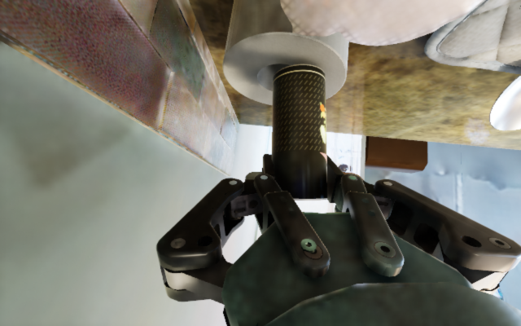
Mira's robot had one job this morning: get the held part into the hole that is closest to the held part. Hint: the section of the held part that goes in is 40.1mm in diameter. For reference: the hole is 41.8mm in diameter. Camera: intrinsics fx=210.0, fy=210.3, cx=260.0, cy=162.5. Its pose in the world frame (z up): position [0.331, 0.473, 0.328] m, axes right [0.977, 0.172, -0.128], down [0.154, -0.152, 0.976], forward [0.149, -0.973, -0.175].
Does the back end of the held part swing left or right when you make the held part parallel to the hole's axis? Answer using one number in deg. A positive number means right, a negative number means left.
-6.7
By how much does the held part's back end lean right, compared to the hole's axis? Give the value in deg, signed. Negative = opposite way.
6.7
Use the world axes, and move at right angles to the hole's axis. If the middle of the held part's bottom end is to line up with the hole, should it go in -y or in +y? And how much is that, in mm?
11.6 mm -y
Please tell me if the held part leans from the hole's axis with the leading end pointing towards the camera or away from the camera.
towards
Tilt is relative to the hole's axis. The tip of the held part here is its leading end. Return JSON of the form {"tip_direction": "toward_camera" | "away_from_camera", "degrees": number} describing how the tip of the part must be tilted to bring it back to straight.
{"tip_direction": "away_from_camera", "degrees": 4.3}
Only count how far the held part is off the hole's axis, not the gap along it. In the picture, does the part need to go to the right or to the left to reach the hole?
It needs to go to the left.
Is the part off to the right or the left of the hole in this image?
The right
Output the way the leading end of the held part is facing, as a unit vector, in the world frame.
[-0.13, 0.04, -0.99]
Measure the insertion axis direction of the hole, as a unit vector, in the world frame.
[0.00, 0.00, -1.00]
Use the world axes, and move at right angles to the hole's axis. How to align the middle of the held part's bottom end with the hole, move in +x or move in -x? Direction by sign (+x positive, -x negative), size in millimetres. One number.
-9.8
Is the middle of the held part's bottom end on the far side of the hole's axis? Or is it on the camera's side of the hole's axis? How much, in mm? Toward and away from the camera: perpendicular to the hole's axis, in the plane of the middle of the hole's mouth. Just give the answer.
8.9 mm to the camera's side
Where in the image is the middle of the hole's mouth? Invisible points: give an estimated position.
[282, 80]
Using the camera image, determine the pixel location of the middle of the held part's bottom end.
[298, 78]
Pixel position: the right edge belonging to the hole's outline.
[308, 82]
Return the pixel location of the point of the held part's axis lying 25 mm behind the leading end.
[298, 109]
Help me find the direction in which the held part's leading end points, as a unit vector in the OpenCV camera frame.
[0.01, -0.99, 0.11]
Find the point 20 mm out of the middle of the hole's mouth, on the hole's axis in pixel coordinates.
[279, 102]
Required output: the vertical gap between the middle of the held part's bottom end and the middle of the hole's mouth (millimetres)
2.9
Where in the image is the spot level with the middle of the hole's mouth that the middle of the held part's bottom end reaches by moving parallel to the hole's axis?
[298, 74]
